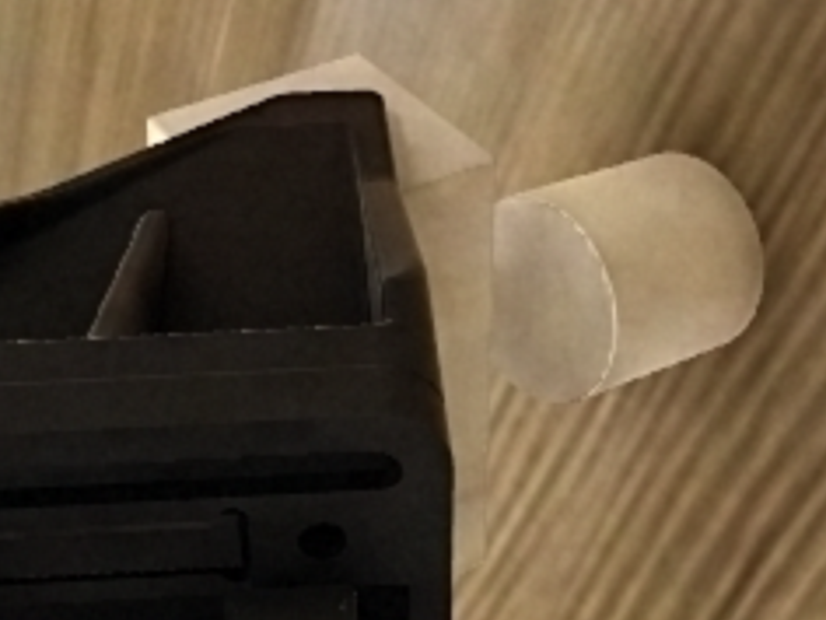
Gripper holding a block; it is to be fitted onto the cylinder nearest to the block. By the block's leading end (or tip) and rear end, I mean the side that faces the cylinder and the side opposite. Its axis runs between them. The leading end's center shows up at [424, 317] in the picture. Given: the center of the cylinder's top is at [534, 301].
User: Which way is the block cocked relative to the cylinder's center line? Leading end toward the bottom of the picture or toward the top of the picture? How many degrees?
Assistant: 3° up
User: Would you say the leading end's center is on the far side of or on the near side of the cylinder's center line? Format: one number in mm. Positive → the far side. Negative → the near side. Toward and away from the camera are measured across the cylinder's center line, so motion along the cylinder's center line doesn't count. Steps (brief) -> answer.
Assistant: Leading end at [424, 317], cylinder at [534, 301]
Gap along the axis ≈ 20.1 mm
Pushed straight on, it lands at [539, 279]
Its miss has a component of 11.1 px to the near side
Scale that way ≈ 5.01 px/mm
Offset = 11.1 / 5.01 = 2.2 mm
Answer: -2.2
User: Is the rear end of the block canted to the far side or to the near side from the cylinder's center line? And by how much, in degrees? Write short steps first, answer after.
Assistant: Leading end at [424, 317]
10 mm back along its center line: [356, 344]
If it were straight, that would be at [362, 338]
The difference has a component of 9.5 px to the far side
At about 4.75 px/mm, that's 9.5 / 4.75 = 2.0 mm
Its rear end leans asin(2.0 / 10) = 12° that way, so its leading end points to the near side
Answer: 12° to the far side
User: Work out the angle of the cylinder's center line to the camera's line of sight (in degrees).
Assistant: 49
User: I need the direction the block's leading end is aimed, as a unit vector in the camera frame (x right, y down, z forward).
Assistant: [0.84, -0.32, 0.44]
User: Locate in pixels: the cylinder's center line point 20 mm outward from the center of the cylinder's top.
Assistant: [421, 340]
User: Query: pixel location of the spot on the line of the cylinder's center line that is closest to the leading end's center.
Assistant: [421, 340]
